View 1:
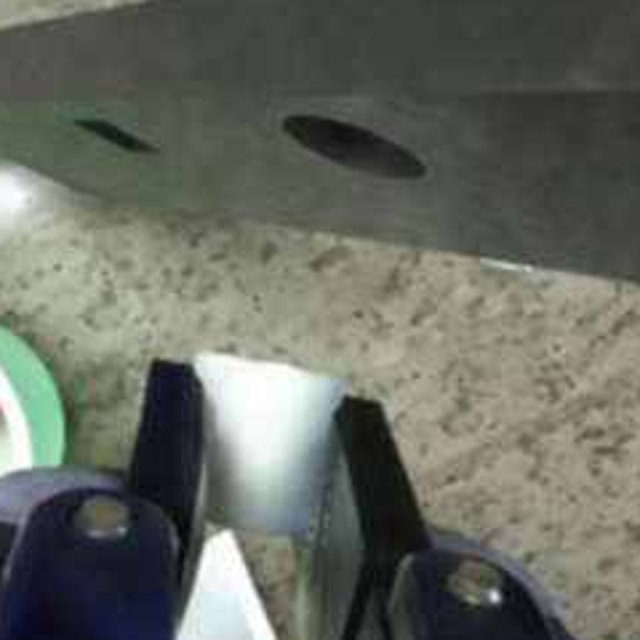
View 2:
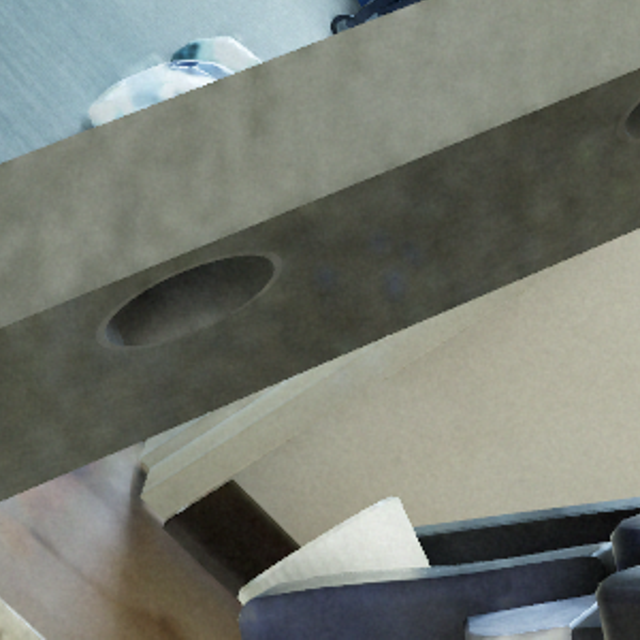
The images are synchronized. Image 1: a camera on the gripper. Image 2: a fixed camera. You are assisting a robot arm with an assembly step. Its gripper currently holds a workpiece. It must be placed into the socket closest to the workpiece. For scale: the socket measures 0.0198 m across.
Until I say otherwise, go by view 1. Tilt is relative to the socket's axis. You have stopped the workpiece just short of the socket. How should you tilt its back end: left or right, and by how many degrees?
Left, 10.4°

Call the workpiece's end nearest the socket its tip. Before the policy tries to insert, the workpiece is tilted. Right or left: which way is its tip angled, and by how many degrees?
Left, 10.4 degrees

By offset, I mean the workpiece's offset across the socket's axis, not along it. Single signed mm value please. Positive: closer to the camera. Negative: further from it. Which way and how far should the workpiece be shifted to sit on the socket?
-2.6

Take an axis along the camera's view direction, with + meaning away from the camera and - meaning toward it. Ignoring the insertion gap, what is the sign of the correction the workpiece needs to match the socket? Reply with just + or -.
+
